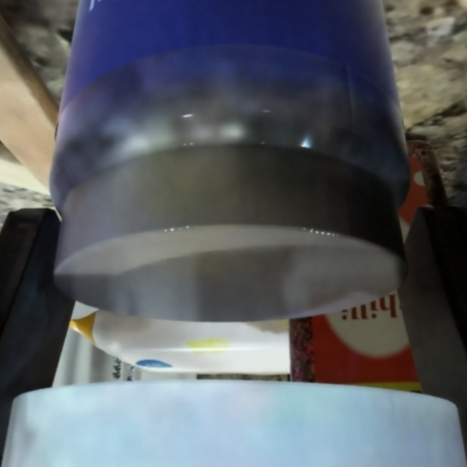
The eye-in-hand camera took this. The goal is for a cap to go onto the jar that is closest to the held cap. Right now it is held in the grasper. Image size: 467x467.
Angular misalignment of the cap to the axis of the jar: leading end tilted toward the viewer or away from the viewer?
Away
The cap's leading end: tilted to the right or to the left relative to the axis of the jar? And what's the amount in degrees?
Right, 1°
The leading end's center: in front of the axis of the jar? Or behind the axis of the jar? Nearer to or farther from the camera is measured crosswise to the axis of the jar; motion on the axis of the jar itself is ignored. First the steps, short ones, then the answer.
Leading end at (230, 408), jar at (228, 291)
Gap along the axis ≈ 18.1 mm
Pushed straight on, it lands at (228, 296)
Its miss has a component of 4.1 px away from the viewer
Scale that way ≈ 1.42 px/mm
Offset = 4.1 / 1.42 = 2.9 mm
Answer: Behind
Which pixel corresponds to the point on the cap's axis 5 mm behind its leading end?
(230, 443)
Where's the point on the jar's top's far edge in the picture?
(229, 324)
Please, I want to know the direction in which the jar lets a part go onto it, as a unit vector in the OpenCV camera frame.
[0.00, -0.90, 0.44]
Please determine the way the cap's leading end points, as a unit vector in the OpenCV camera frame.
[0.02, -0.87, 0.49]
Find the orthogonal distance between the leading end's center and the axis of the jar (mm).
2.9 mm
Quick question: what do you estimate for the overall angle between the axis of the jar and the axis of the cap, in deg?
3°
